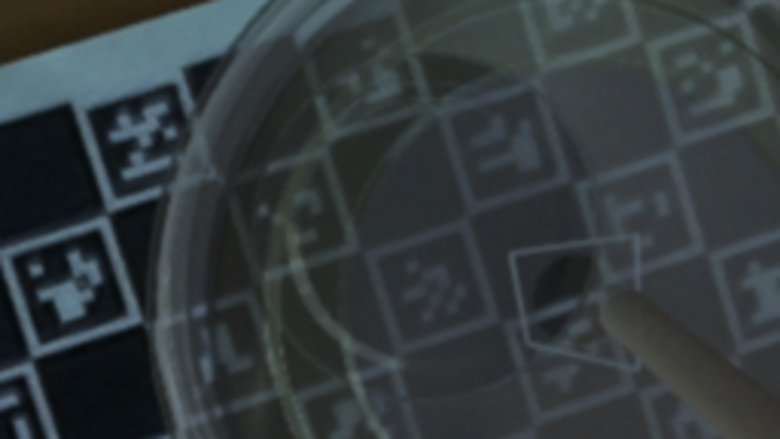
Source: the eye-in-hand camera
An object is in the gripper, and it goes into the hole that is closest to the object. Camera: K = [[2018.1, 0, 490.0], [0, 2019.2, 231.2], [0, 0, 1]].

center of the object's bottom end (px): (625, 312)
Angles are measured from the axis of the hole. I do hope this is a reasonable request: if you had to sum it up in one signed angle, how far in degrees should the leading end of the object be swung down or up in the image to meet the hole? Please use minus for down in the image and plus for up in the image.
-2.6°
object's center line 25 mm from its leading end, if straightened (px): (677, 337)
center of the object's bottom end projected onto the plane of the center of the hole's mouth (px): (620, 310)
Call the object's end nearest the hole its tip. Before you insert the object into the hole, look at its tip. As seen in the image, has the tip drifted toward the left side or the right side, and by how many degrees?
The right side, 2.7 degrees
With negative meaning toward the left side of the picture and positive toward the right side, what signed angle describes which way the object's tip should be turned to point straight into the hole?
-2.7°
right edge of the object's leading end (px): (650, 312)
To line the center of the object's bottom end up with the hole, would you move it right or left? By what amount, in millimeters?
left, 4 mm
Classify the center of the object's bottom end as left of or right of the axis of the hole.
right
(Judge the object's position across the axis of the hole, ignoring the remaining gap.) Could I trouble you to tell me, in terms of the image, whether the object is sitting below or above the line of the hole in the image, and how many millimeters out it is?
Below, 1 mm
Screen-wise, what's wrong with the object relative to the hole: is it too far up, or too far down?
It's too far down on the screen.
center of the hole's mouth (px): (592, 300)
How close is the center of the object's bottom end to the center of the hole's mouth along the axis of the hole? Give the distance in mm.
Hard to tell from nearly end-on: about 0 to 11 mm. A side view would help.
